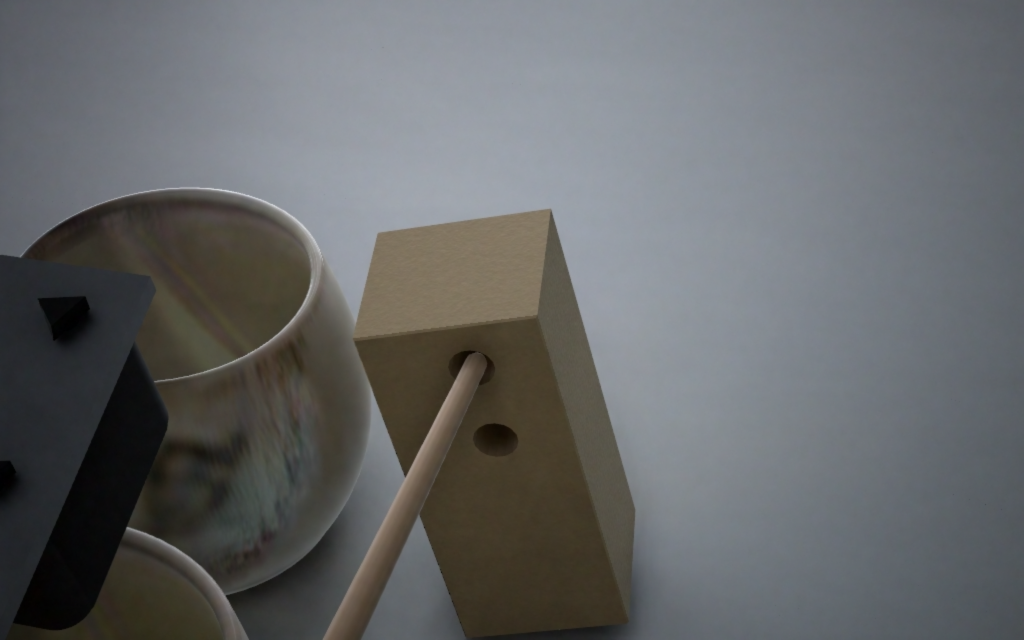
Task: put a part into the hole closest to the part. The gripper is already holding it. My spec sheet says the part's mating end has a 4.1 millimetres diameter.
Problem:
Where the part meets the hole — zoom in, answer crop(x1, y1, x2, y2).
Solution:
crop(370, 300, 590, 520)
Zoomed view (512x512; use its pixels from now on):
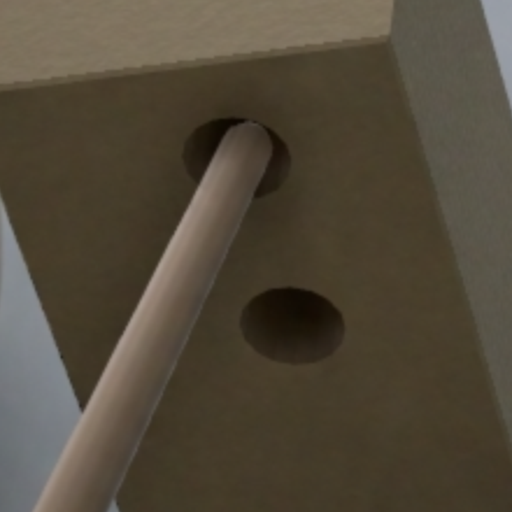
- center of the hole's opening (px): [236, 159]
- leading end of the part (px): [253, 134]
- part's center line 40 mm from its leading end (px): [98, 454]
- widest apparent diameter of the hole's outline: 110 px
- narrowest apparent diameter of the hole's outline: 81 px
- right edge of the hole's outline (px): [291, 167]
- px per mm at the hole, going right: 13.1
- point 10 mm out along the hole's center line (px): [222, 247]
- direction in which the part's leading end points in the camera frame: [0.25, -0.53, 0.81]
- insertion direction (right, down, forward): [0.09, -0.64, 0.76]
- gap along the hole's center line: 0.0 cm
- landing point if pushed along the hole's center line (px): [254, 130]
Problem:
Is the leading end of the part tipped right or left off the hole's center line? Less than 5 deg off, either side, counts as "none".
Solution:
right
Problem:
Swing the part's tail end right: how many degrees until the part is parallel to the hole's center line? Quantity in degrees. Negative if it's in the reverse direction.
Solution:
+10
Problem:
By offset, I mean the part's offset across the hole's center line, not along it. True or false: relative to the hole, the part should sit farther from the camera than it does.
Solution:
True
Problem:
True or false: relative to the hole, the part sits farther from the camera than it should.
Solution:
False
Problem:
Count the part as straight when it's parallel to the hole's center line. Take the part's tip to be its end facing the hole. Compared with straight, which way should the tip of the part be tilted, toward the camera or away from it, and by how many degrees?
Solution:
Toward the camera, 5°
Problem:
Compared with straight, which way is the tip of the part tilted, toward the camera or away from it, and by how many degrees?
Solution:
Away from the camera, 5°
